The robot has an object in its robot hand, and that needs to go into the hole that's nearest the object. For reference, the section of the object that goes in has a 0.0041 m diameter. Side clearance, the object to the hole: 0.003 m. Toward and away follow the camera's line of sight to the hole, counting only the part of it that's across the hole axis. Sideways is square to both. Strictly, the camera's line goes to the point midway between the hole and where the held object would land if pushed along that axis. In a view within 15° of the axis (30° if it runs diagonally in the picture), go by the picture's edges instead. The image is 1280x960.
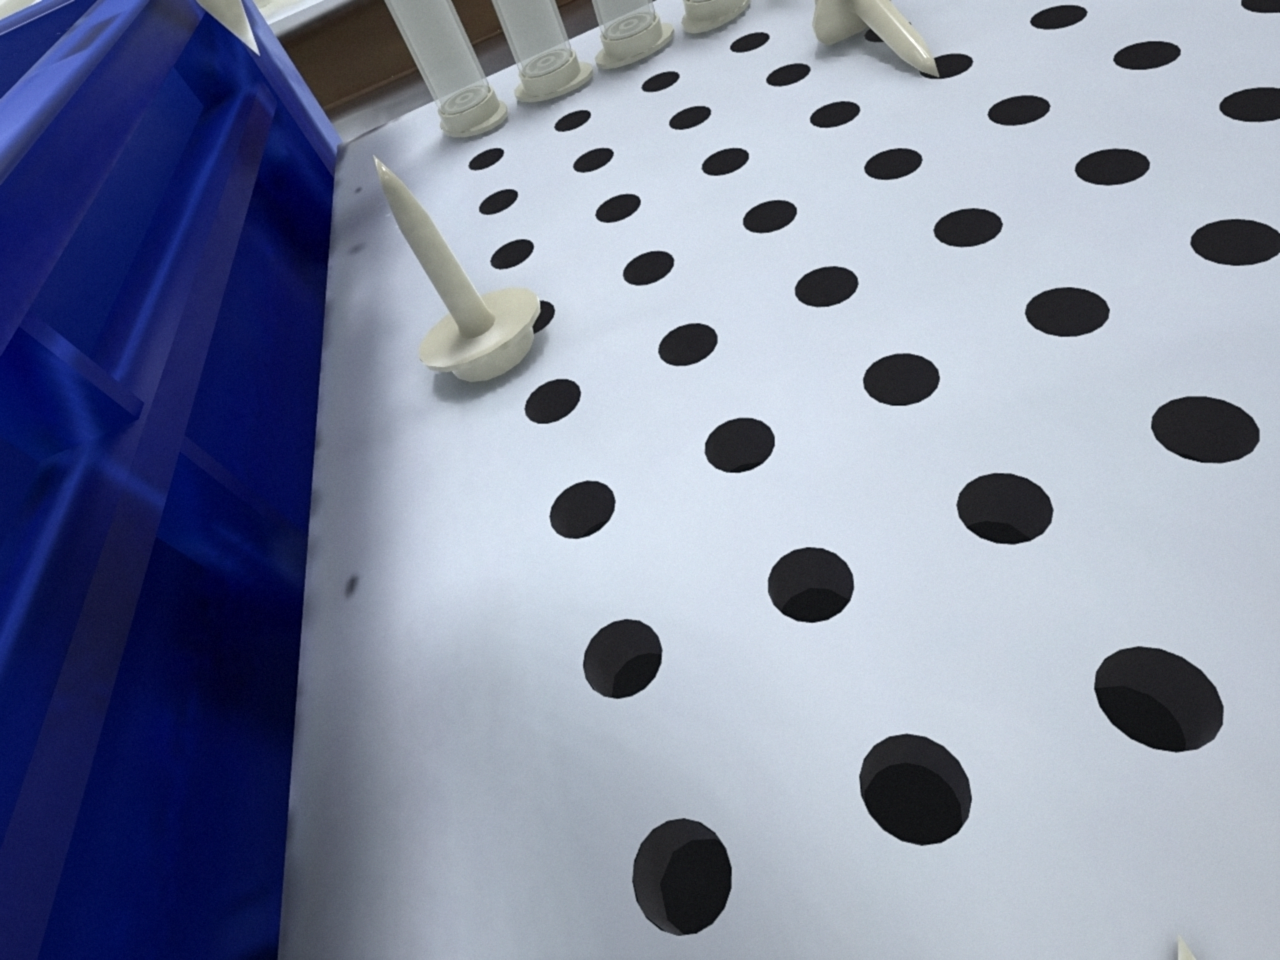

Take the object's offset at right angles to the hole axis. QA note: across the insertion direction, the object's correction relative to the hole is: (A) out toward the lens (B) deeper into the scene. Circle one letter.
A

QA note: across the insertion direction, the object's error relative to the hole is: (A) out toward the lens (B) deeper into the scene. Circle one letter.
B

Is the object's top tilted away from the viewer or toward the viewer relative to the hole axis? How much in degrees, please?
12.8° toward

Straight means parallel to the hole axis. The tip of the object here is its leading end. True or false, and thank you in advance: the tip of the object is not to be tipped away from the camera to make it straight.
True
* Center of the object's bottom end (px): [260, 56]
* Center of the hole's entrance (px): [582, 508]
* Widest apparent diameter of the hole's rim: 70 px
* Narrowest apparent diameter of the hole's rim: 53 px
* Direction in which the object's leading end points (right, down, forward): [0.18, 0.43, 0.89]
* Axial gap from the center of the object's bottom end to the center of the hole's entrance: 61.8 mm
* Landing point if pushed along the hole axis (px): [541, 477]
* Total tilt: 12.8°
